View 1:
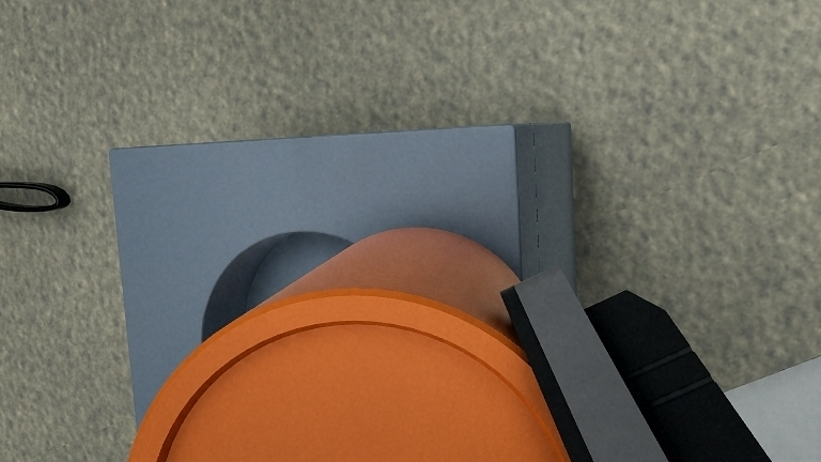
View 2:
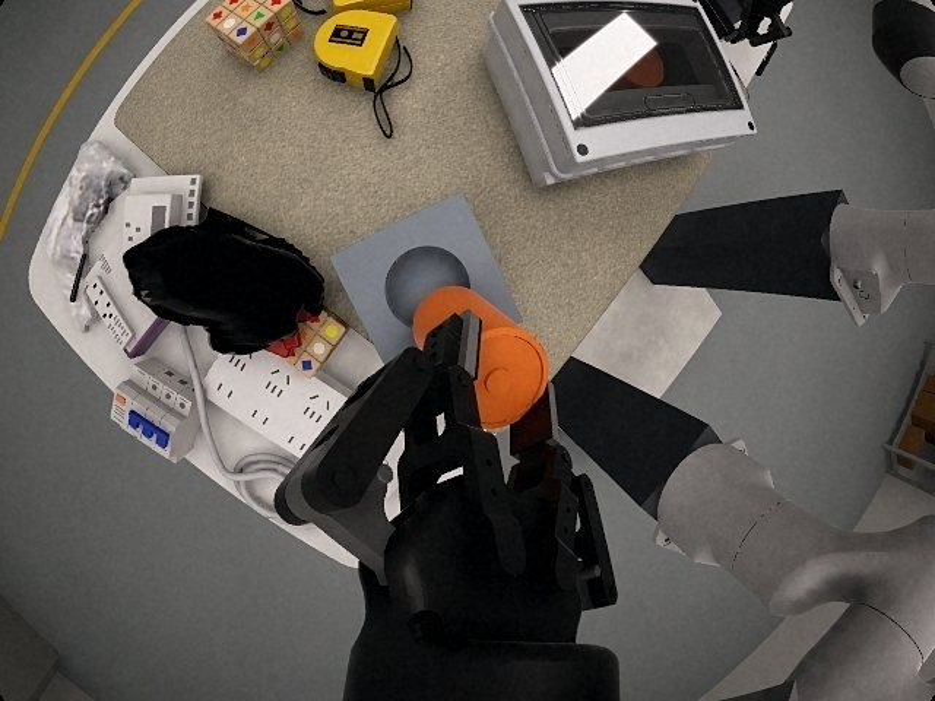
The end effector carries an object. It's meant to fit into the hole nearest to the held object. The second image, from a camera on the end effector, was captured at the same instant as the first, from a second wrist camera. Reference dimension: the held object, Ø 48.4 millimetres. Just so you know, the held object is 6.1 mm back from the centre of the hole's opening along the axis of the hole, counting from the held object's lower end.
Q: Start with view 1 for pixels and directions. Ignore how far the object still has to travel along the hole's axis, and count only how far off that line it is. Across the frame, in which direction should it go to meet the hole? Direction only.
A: left
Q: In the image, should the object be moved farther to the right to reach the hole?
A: No
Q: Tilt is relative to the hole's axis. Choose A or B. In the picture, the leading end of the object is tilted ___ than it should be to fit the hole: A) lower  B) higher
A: A
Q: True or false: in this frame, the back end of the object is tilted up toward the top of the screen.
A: True
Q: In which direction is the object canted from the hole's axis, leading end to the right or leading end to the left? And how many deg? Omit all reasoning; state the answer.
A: 14° left
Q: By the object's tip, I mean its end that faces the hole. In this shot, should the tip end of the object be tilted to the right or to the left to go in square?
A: It should be tilted to the right.
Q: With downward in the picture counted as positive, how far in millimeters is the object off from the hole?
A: -5 mm
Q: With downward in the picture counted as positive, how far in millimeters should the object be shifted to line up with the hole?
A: +5 mm
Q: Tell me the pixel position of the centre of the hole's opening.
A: (310, 355)
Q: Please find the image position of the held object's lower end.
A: (417, 351)
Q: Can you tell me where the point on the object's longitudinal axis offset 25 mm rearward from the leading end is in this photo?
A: (406, 385)
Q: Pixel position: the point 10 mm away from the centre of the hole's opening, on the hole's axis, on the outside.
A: (288, 368)
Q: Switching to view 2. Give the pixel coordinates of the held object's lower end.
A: (451, 324)
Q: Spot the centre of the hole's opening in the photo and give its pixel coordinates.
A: (427, 288)
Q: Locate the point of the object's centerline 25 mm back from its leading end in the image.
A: (463, 338)
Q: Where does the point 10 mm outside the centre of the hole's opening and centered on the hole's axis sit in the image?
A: (428, 289)
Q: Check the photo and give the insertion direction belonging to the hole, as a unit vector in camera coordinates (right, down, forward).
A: [-0.15, -0.18, 0.97]
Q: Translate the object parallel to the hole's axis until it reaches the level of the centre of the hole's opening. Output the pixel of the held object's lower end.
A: (450, 323)
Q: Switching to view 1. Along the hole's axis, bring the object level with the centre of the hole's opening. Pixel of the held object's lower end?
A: (426, 343)
